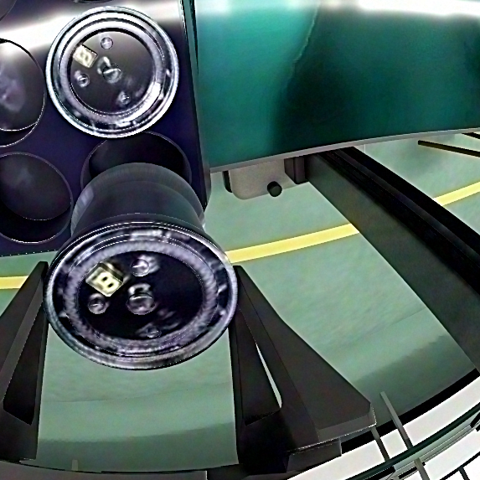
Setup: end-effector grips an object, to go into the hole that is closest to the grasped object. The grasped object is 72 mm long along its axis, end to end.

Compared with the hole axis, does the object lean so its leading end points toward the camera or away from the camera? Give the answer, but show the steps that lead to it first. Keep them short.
If it were straight, the object would be seen about 32° from end-on
It's seen about 26° from end-on
Its tail end leans 32 - 26 = 6° toward the camera, so its leading end points away from the camera
Answer: away
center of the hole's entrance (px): [136, 182]
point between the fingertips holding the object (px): [140, 273]
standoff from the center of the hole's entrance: 54.6 mm
